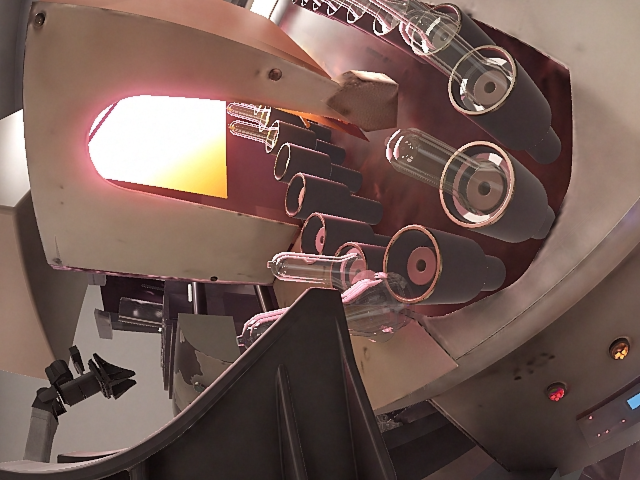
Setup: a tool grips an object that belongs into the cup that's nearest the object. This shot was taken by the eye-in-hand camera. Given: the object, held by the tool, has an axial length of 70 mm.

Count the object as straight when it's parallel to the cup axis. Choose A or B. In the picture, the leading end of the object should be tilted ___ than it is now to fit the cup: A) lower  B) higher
A

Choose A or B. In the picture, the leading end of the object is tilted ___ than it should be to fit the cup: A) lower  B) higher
B

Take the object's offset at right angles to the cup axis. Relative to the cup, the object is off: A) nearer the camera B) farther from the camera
A

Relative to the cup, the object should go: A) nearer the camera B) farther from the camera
B

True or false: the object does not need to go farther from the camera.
False

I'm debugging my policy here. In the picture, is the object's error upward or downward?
Downward

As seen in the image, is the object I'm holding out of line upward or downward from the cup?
downward
